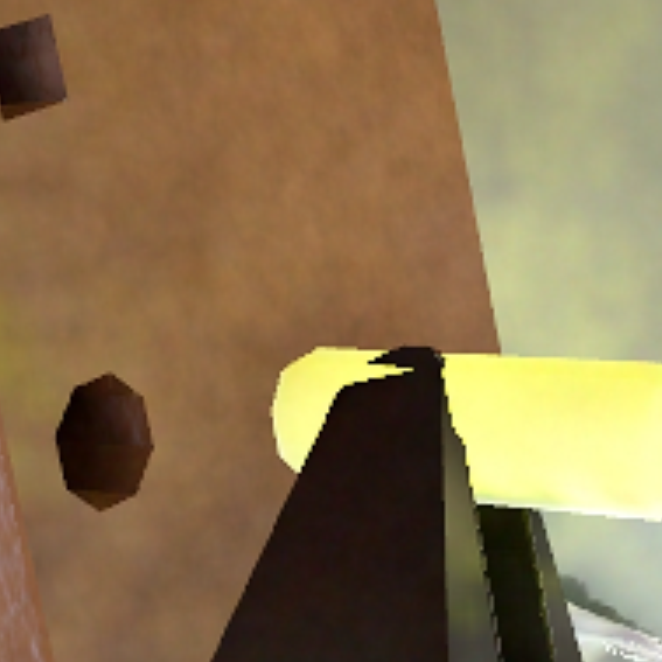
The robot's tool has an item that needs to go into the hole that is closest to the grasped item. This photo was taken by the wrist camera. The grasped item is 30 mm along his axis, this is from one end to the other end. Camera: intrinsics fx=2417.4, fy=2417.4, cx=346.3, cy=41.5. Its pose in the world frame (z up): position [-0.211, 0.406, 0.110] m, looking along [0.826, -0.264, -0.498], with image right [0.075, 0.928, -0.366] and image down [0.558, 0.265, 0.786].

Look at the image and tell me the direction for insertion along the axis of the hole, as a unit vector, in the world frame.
[0.51, -0.86, 0.00]
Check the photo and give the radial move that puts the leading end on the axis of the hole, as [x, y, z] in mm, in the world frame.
[0.6, 0.3, 2.5]
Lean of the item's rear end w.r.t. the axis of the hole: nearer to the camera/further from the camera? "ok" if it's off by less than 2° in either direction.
ok
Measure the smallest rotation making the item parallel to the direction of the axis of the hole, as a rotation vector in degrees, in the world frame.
[0, 0, 0]
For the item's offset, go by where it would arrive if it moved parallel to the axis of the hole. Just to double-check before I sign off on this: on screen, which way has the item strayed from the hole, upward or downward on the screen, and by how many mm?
Upward, 3 mm
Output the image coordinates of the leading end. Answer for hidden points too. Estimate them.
(299, 415)
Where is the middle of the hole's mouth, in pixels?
(105, 441)
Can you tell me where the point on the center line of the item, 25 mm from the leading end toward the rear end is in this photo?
(618, 436)
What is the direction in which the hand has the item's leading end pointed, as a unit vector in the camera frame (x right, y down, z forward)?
[-0.76, 0.05, 0.65]
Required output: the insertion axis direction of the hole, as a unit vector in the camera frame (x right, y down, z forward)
[-0.76, 0.06, 0.65]
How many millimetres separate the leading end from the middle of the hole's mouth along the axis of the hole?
17 mm
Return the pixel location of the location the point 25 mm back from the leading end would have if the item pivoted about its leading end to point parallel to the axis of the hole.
(618, 433)
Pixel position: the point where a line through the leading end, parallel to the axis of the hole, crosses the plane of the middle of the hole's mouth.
(114, 405)
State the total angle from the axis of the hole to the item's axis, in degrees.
0°
